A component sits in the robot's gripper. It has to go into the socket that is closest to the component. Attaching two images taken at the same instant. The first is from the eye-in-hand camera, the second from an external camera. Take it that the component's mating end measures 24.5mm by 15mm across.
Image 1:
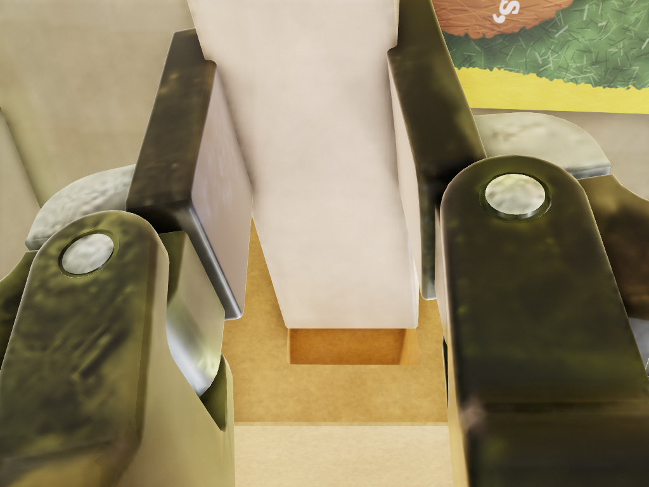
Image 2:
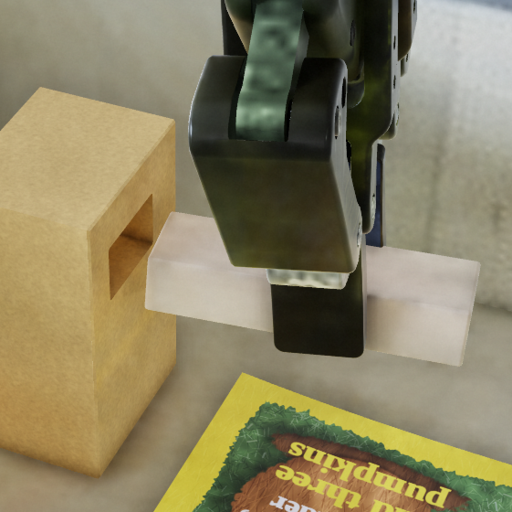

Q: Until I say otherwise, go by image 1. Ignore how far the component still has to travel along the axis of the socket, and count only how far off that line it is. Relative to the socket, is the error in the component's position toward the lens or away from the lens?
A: Away from the lens
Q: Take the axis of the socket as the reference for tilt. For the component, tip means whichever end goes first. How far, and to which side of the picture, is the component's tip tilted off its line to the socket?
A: 11° to the right
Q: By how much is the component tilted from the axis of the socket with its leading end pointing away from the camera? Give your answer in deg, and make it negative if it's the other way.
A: -1
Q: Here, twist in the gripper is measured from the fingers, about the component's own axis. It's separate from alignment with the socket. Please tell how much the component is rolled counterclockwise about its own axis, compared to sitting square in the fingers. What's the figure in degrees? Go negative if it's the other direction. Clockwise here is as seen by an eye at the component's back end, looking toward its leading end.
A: -8
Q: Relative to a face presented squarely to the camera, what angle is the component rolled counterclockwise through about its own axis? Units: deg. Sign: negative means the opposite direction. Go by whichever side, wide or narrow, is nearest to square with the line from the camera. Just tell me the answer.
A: -13
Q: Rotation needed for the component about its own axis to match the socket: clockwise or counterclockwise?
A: counterclockwise
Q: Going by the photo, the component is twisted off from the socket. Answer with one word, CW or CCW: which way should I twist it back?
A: CCW
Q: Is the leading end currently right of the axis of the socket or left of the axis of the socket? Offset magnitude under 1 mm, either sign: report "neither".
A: neither
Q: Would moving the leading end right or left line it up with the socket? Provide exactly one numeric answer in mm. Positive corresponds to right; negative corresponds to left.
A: +0.3
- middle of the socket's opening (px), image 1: [352, 331]
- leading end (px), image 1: [354, 300]
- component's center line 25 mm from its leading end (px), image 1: [335, 196]
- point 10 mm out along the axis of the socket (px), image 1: [355, 297]
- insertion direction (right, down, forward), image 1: [-0.03, 0.73, 0.69]
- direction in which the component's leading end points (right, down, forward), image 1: [0.15, 0.74, 0.65]
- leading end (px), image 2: [157, 259]
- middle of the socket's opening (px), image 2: [131, 246]
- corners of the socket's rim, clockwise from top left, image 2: [152, 192], [153, 243], [110, 301], [108, 249]
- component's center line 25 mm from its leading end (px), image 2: [257, 276]
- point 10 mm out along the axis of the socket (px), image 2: [168, 256]
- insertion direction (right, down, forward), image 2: [-0.91, -0.27, 0.32]
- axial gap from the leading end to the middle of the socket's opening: 6.9 mm
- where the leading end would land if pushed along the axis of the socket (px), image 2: [131, 252]
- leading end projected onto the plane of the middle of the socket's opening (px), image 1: [351, 323]
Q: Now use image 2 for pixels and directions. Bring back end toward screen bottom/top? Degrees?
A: Toward screen bottom, 5°
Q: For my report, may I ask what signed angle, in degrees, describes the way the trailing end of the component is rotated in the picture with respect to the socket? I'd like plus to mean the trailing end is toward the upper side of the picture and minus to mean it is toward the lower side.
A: +5°
